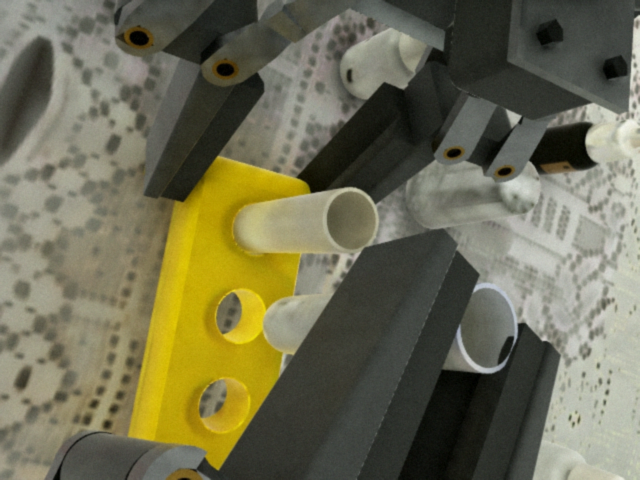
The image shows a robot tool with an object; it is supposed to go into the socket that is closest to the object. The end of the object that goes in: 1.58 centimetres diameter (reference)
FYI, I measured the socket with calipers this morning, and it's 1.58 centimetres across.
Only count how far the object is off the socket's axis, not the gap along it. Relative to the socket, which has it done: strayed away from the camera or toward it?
away
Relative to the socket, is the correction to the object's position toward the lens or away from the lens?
Toward the lens
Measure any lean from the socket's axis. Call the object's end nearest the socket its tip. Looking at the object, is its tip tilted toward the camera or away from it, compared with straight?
toward
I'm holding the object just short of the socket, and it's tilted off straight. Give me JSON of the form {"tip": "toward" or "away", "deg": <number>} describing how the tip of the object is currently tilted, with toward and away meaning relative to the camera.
{"tip": "toward", "deg": 3}
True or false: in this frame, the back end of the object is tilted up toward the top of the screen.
True
